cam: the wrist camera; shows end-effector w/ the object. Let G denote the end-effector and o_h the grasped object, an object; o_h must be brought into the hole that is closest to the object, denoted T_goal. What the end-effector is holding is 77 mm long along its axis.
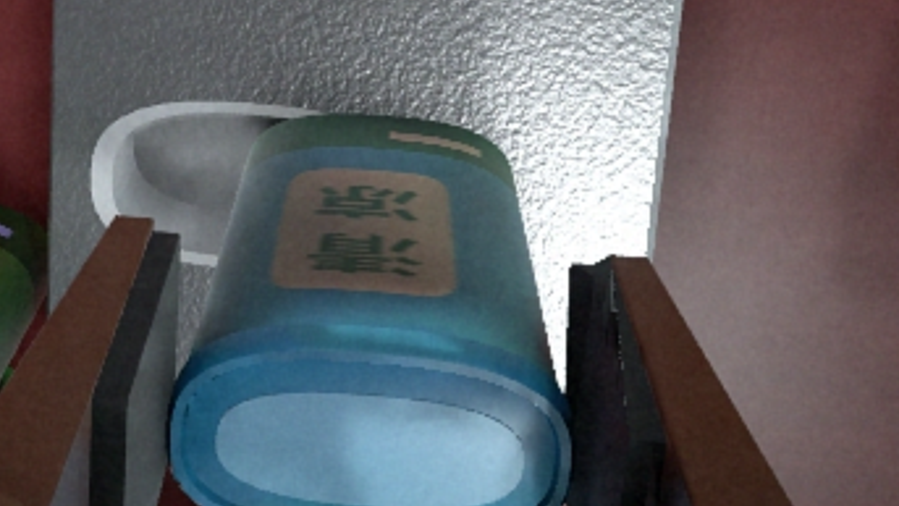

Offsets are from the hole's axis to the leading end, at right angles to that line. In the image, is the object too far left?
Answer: No

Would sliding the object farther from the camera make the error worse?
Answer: No

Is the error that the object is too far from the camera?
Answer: No
